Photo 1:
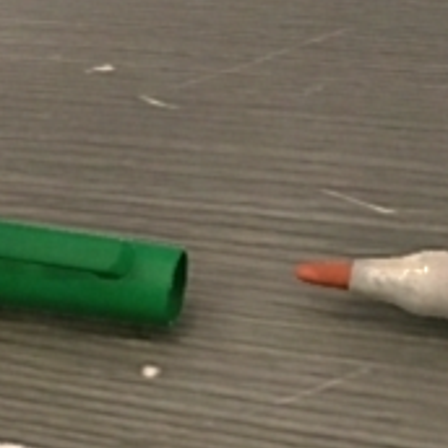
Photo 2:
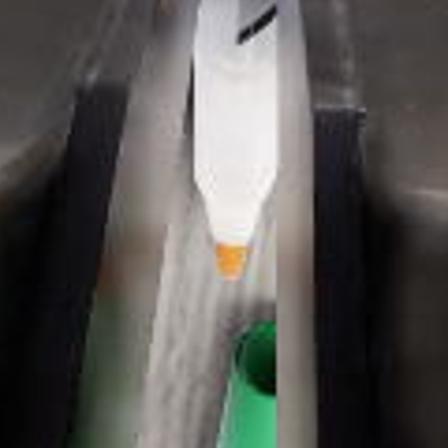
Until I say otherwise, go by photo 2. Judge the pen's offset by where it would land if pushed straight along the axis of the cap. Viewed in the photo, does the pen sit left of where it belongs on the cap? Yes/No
Yes
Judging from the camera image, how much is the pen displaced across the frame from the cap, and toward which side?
7 mm toward the left
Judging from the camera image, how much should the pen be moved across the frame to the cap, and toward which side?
7 mm toward the right
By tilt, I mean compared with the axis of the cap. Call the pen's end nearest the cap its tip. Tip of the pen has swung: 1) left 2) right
2
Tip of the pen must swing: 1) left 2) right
1
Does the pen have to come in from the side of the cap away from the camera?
No
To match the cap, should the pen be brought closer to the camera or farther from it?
Farther
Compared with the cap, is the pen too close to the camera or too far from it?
Too close
